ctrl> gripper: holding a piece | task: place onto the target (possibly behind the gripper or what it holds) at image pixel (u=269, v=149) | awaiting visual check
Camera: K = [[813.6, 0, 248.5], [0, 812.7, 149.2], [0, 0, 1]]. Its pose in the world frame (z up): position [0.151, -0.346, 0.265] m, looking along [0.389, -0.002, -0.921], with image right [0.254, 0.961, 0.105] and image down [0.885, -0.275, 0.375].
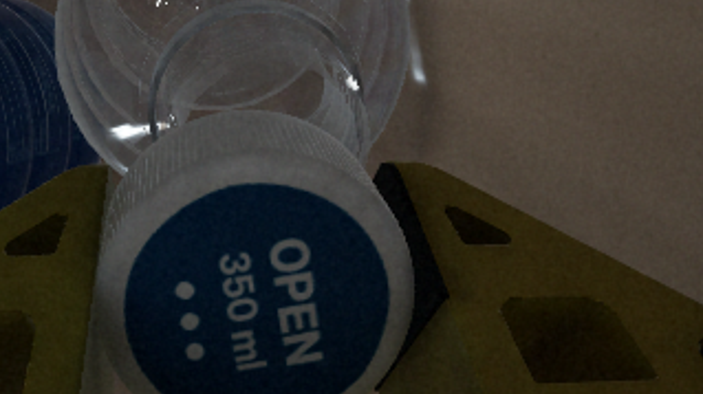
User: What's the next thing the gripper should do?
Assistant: Tilt the piece's rear end 5.3° farther from the camera, pivoting on its leading end. Move the piece 5.7 mm right and 3.7 mm closer to the camera. Then slide it straight on.

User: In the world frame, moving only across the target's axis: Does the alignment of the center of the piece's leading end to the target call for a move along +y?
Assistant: yes

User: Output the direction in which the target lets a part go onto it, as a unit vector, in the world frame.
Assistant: [0.00, 0.00, -1.00]

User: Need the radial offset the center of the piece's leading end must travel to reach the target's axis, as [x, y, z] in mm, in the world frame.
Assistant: [-3.6, 5.7, 0.0]

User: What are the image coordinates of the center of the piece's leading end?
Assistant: [245, 245]

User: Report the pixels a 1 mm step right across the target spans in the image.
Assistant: 8.1

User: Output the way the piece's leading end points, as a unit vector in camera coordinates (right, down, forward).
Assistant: [-0.09, -0.29, 0.95]

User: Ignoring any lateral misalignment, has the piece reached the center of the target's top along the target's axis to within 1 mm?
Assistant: no

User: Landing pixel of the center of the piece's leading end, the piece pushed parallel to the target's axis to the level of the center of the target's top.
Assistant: [233, 187]

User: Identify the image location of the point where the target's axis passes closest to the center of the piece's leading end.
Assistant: [288, 201]

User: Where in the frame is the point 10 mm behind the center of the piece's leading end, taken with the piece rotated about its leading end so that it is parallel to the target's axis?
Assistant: [255, 294]
